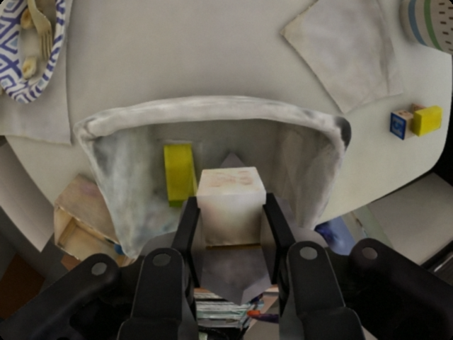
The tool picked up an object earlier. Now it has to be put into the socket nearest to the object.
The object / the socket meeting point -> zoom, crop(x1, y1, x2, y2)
crop(130, 150, 300, 320)
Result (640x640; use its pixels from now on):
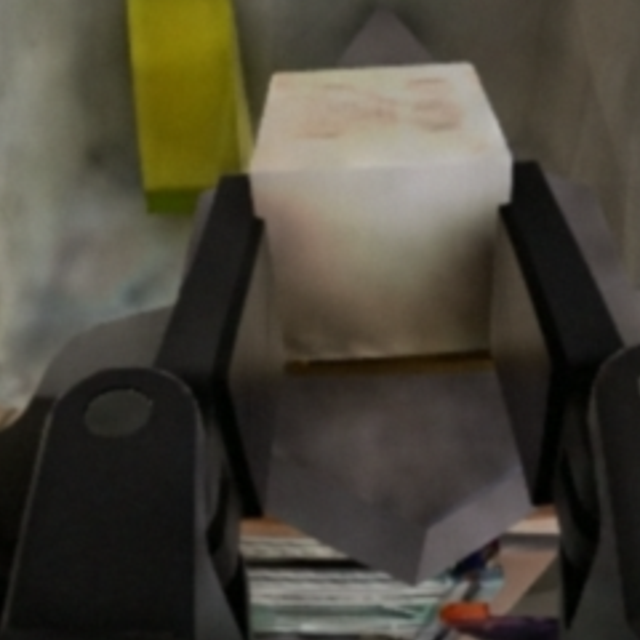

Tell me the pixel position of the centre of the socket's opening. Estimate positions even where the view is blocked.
x=407, y=278

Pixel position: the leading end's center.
x=384, y=289

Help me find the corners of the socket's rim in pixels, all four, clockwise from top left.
x=307, y=209, x=493, y=206, x=526, y=357, x=300, y=364

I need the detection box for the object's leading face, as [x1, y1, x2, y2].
[277, 227, 501, 363]

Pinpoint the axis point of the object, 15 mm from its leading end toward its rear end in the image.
x=380, y=200

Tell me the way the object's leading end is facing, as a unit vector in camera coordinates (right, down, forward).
[0.05, 0.93, 0.37]

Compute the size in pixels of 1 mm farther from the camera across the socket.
4.5

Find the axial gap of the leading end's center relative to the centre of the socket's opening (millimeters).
11.9

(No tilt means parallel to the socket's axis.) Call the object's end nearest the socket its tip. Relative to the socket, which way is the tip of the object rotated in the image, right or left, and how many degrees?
Right, 3.9 degrees

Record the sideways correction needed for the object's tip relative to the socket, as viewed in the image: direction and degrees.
Left, 3.9°

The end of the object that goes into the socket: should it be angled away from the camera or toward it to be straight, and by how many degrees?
Away from the camera, 10.6°

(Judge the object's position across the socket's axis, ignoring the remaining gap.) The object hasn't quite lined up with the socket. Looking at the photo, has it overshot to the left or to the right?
It has overshot to the left.

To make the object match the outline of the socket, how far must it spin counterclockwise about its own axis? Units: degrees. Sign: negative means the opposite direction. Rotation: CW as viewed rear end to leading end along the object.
-0.3

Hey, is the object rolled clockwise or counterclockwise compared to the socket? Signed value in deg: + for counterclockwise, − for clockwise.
0.3

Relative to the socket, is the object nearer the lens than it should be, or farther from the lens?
Nearer

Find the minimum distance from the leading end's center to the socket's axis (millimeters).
13.1
